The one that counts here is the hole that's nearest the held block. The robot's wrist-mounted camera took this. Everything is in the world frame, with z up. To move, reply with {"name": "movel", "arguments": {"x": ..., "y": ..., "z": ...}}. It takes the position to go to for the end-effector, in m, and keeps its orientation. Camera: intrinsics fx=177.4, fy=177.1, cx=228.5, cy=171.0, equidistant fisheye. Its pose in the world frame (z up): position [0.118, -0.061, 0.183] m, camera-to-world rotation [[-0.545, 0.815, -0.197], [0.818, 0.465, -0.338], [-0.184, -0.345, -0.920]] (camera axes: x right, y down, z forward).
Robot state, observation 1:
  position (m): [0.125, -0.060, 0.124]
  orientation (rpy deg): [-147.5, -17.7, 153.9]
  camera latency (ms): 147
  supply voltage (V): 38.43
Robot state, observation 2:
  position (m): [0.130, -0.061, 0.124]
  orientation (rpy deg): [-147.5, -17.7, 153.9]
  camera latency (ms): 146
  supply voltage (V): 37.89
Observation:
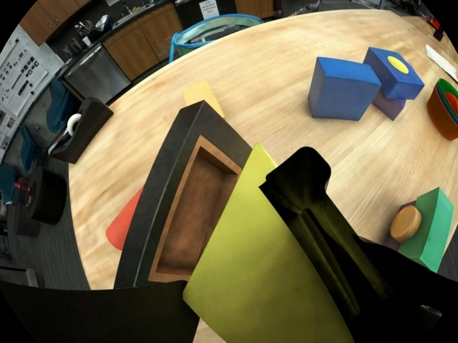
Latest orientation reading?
[-147.5, -17.7, 153.9]

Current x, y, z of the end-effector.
[0.130, -0.061, 0.124]

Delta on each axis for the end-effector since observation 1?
[0.005, -0.001, 0.000]
